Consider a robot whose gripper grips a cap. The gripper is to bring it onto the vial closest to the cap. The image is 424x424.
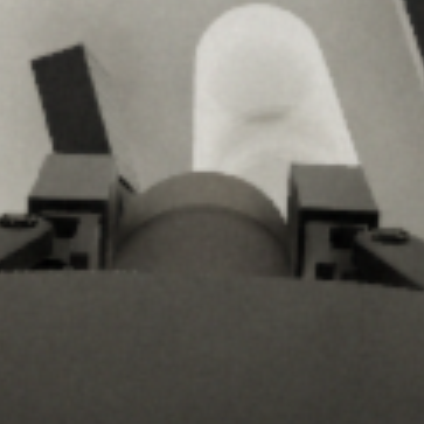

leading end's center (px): x=201, y=253
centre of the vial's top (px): x=282, y=219
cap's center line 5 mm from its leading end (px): x=201, y=270
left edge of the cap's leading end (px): x=111, y=259
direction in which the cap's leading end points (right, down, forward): [0.00, -0.36, 0.93]
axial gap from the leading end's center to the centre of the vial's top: 2.6 mm
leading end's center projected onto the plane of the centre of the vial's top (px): x=202, y=245
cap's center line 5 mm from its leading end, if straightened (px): x=201, y=268
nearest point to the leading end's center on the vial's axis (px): x=283, y=226
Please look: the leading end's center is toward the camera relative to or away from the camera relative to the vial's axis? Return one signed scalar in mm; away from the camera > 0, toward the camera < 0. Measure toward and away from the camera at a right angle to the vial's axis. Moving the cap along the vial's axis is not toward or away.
+2.5
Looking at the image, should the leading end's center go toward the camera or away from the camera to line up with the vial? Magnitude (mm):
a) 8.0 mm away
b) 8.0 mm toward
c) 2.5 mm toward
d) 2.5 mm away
c
